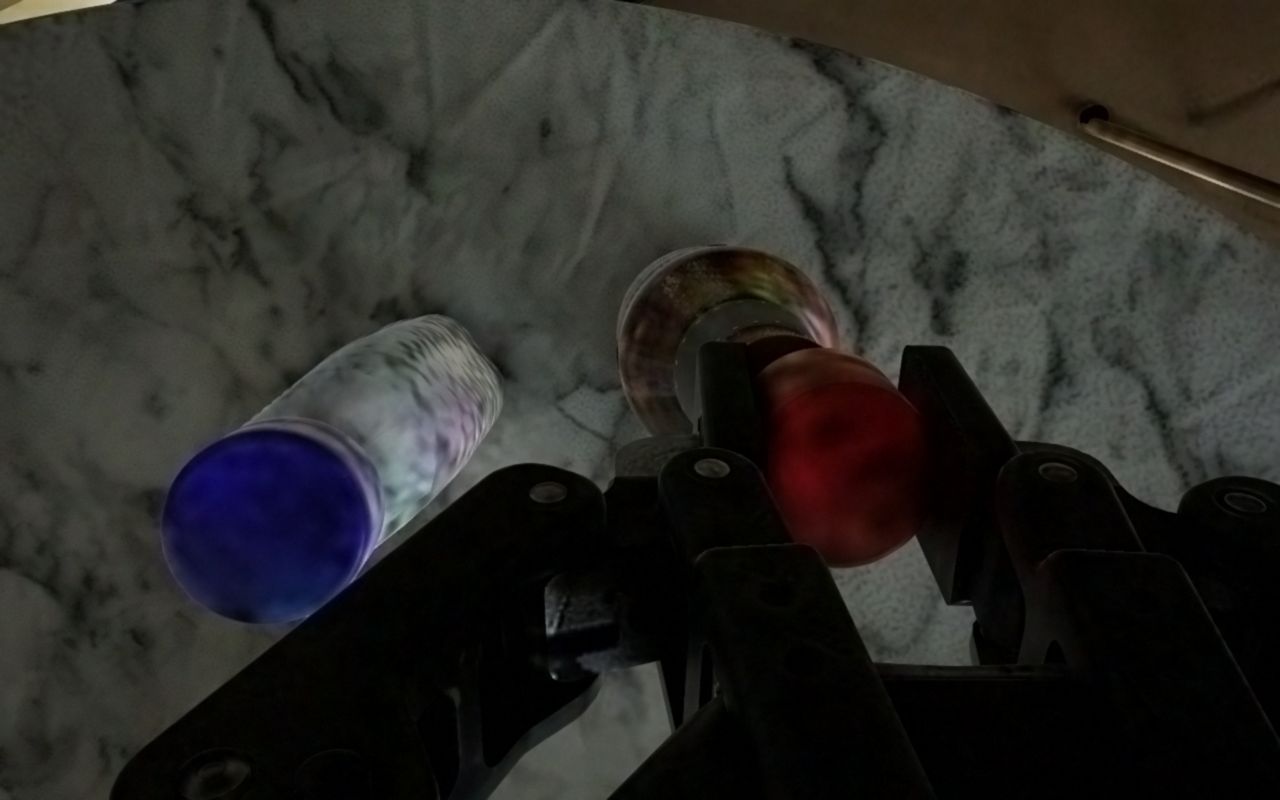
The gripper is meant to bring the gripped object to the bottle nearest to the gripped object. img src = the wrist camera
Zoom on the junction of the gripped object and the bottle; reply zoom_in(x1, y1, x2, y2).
zoom_in(620, 180, 1010, 570)
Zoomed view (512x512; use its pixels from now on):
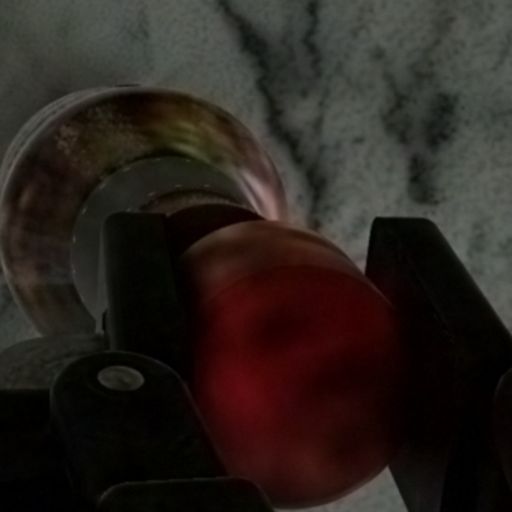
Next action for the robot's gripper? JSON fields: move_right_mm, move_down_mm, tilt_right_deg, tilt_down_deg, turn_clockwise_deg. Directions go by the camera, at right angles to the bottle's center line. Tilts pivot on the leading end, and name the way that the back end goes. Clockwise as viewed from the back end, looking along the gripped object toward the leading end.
{"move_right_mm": -4.8, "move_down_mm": -3.7, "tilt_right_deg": 0, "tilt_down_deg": -6, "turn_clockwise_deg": 0}
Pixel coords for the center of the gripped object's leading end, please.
x=259, y=331
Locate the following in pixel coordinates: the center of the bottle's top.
x=213, y=295
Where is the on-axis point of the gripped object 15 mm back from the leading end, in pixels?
x=286, y=369
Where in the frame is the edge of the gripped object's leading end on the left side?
x=145, y=332
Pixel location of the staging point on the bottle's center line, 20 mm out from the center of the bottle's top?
x=242, y=322
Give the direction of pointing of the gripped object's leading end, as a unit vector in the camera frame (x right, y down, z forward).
[-0.03, -0.23, 0.97]
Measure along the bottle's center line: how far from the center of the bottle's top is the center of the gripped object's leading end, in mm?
Unclear when looking along the axis: roughly 0 to 17 mm. A side view would settle it.
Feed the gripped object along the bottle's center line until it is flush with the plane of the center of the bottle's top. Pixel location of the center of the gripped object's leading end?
x=254, y=327
